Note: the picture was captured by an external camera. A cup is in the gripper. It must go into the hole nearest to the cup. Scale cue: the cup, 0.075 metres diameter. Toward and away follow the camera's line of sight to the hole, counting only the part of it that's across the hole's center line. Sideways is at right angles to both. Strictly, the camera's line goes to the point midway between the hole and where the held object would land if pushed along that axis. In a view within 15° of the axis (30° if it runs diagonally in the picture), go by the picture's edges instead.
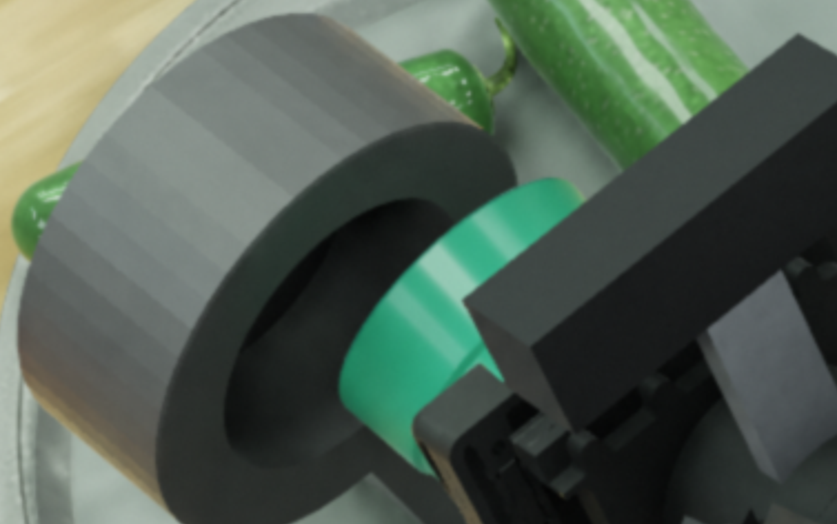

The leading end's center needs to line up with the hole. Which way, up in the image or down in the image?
Down

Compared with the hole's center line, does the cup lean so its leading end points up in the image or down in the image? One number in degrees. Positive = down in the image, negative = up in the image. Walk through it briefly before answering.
Leading end at (458, 294)
10 mm back along its center line: (486, 323)
If it were straight, that would be at (487, 317)
The difference has a component of 5.4 px down in the image
At about 4.26 px/mm, that's 5.4 / 4.26 = 1.3 mm
Its back end leans asin(1.3 / 10) = 7° that way, so its leading end points up in the image
Answer: -7

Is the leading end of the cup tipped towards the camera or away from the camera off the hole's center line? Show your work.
If it were straight, the cup would be seen about 61° from end-on
It's seen about 70° from end-on
Its back end leans 70 - 61 = 9° away from the camera, so its leading end points towards the camera
Answer: Towards

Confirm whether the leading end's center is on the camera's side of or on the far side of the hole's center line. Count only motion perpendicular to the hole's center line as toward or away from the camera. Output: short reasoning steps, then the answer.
Leading end at (458, 294), hole at (343, 334)
Gap along the axis ≈ 13.4 mm
Pushed straight in, it lands at (419, 264)
Its miss has a component of 15.4 px away from the camera
Scale that way ≈ 2.08 px/mm
Offset = 15.4 / 2.08 = 7.4 mm
Answer: Far side

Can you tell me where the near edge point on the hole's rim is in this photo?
(278, 285)

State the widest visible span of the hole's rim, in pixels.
322

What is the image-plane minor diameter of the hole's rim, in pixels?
158

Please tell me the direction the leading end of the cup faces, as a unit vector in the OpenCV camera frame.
[-0.65, -0.67, 0.36]

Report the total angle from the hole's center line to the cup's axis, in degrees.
12
